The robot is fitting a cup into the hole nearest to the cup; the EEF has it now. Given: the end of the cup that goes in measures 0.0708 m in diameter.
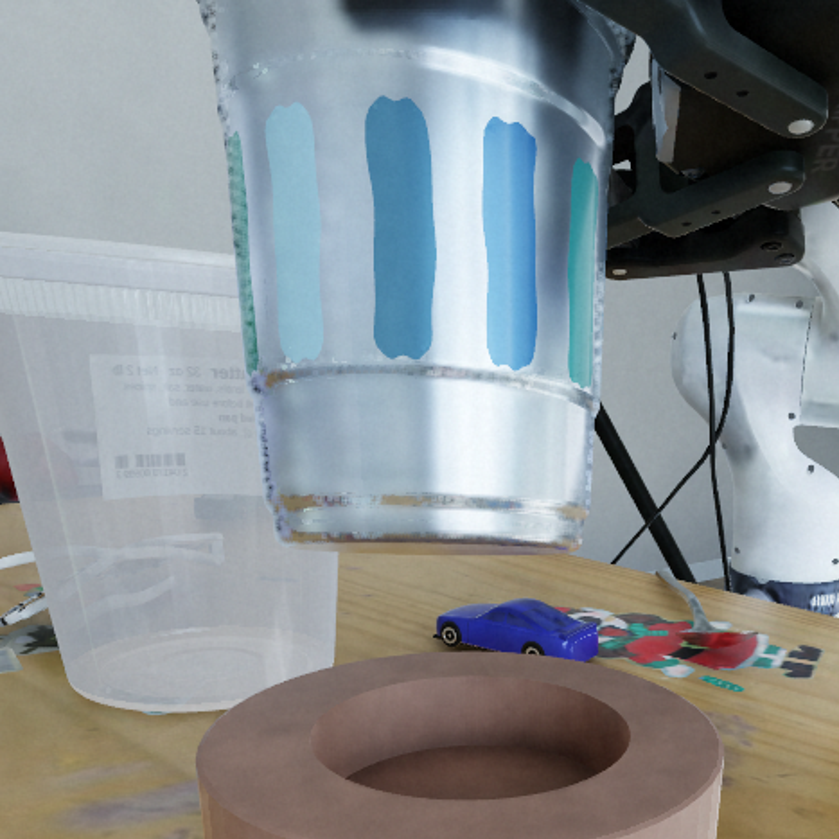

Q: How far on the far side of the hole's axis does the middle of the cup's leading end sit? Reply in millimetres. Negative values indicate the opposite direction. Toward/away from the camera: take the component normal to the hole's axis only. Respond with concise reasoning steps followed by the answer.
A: Leading end at [434, 550], hole at [476, 728]
Gap along the axis ≈ 39.3 mm
Pushed straight in, it lands at [437, 711]
Its miss has a component of 17.5 px away from the camera
Scale that way ≈ 1.63 px/mm
Offset = 17.5 / 1.63 = 10.7 mm
Final answer: 10.7

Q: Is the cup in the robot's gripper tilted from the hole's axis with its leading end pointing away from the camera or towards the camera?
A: Towards

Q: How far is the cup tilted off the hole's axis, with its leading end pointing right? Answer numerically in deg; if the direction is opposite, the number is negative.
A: 1
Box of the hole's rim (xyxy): [310, 676, 630, 799]
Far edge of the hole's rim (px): [473, 676]
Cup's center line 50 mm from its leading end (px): [429, 320]
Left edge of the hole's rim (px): [311, 731]
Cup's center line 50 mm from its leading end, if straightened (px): [431, 311]
